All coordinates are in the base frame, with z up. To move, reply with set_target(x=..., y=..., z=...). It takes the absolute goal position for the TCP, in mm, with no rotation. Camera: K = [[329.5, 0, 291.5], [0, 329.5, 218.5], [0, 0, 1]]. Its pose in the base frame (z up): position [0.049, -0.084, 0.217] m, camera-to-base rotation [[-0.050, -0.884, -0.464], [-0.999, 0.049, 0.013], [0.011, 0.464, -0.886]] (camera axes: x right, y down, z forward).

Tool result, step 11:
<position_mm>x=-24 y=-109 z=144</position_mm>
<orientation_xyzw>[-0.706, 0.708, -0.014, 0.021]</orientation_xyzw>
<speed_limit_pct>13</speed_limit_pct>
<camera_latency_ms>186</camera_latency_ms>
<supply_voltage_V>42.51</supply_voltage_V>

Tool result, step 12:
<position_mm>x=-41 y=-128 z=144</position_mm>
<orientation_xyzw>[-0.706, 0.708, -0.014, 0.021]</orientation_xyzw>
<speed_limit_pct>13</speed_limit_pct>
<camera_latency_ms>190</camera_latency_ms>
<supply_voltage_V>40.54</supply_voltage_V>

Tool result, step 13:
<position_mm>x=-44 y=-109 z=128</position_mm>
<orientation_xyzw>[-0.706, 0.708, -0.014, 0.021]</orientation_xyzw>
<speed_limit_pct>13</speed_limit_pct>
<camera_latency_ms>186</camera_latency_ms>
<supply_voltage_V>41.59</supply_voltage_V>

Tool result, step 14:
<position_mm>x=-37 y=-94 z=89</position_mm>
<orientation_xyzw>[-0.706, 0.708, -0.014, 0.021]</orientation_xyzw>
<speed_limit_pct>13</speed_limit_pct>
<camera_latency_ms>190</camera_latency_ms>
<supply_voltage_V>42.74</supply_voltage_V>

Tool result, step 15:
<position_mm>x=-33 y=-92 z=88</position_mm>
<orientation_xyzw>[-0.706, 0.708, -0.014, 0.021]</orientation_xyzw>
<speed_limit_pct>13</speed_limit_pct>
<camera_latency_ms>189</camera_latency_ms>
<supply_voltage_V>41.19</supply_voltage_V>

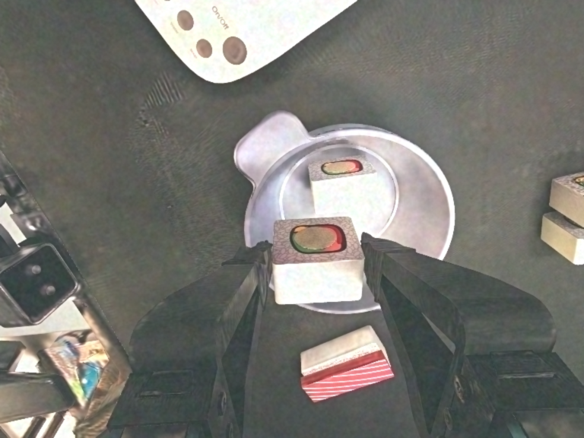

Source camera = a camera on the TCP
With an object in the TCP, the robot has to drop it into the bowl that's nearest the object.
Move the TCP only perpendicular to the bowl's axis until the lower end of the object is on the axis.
set_target(x=-36, y=-116, z=88)
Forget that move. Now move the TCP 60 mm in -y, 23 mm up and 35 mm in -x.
set_target(x=-68, y=-152, z=111)
